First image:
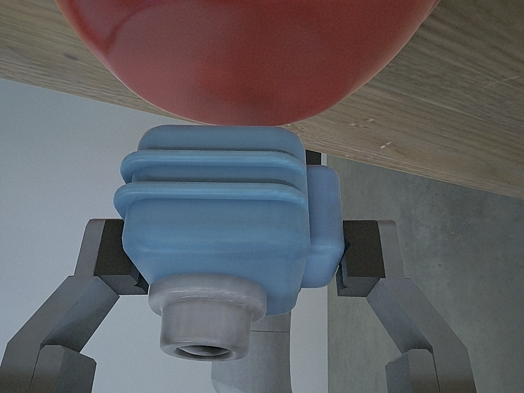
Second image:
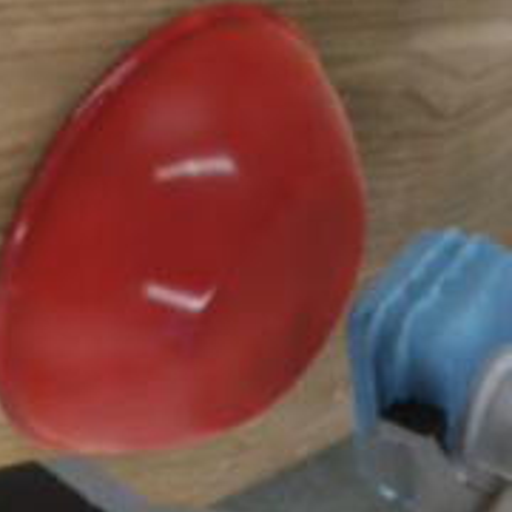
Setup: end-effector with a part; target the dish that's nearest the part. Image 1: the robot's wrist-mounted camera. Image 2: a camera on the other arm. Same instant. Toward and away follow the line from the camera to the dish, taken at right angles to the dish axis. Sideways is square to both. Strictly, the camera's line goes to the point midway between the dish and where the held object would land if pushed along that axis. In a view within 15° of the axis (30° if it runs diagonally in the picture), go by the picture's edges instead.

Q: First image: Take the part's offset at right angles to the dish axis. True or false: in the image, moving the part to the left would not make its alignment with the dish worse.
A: True
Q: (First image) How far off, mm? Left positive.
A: -1.3 mm
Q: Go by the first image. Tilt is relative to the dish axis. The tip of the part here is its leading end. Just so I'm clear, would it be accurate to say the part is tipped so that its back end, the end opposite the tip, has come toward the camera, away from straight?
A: Yes
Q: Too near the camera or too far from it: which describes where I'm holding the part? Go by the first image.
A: Too near the camera.
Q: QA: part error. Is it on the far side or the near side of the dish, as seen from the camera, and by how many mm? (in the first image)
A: Near side, 8.0 mm
